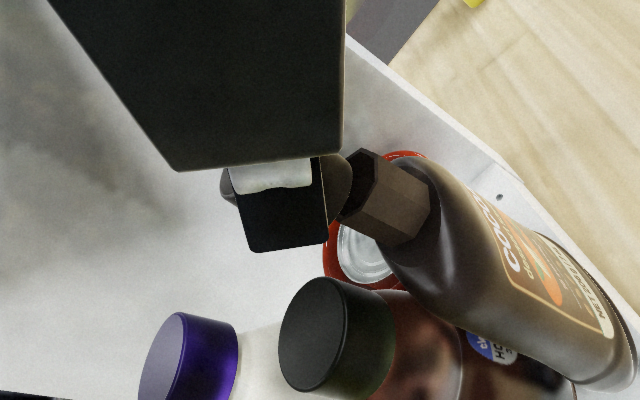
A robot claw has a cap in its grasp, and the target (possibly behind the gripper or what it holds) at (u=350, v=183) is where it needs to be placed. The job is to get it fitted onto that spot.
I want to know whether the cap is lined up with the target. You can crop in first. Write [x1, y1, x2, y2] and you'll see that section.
[210, 110, 400, 300]
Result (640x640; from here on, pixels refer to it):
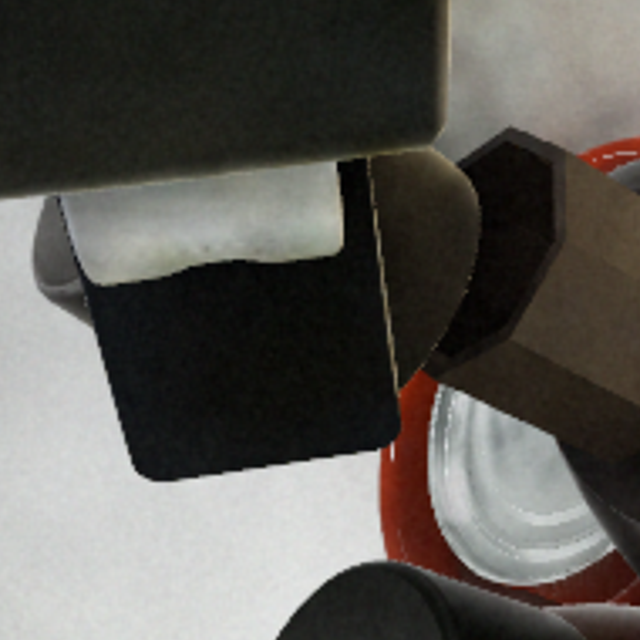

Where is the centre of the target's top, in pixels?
[472, 248]

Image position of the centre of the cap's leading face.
[359, 302]

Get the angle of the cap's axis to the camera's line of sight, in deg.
61°

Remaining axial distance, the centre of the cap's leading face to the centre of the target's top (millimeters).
6 mm

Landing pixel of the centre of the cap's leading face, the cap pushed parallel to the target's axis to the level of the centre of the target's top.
[410, 326]

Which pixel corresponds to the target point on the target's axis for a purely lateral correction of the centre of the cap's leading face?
[421, 221]

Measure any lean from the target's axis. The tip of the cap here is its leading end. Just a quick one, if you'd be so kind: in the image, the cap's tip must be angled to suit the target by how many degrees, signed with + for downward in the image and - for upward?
-7°

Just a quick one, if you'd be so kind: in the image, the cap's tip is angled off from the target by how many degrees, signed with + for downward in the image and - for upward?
+7°

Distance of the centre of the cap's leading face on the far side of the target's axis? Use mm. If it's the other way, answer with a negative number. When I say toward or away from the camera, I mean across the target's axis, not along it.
3

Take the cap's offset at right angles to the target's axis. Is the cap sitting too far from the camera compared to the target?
Yes

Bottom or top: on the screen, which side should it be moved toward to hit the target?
top

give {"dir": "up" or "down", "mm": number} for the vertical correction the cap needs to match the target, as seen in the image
{"dir": "up", "mm": 9}
